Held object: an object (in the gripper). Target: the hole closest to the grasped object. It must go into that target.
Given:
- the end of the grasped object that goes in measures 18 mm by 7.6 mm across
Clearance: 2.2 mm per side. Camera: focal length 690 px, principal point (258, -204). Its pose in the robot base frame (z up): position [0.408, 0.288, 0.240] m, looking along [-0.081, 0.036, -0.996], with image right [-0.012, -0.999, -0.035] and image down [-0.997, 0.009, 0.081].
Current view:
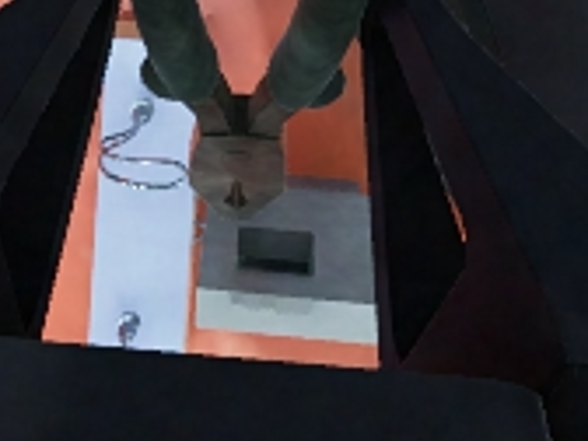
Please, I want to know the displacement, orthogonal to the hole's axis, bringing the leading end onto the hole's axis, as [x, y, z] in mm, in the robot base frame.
[-1.8, -12.4, 1.7]
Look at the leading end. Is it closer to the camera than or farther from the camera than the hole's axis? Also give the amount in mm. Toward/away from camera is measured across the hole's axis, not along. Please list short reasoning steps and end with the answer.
Leading end at (235, 211), hole at (275, 250)
Gap along the axis ≈ 13.9 mm
Pushed straight in, it lands at (233, 239)
Its miss has a component of 5.5 px farther from the camera
Scale that way ≈ 3.59 px/mm
Offset = 5.5 / 3.59 = 1.5 mm
Answer: farther, 1.5 mm
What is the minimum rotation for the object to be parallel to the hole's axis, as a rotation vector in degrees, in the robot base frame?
[1, 10, 0]
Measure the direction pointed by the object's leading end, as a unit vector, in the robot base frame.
[-0.83, 0.08, -0.56]
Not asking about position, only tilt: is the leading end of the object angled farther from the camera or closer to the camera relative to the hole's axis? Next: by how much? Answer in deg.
farther, 10°
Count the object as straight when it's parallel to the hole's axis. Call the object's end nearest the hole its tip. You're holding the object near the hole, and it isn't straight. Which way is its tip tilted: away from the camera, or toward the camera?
away
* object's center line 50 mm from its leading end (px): (240, 125)
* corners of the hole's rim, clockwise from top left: (238, 225), (314, 232), (314, 276), (235, 269)
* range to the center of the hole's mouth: 23.9 cm
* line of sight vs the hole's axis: 29°
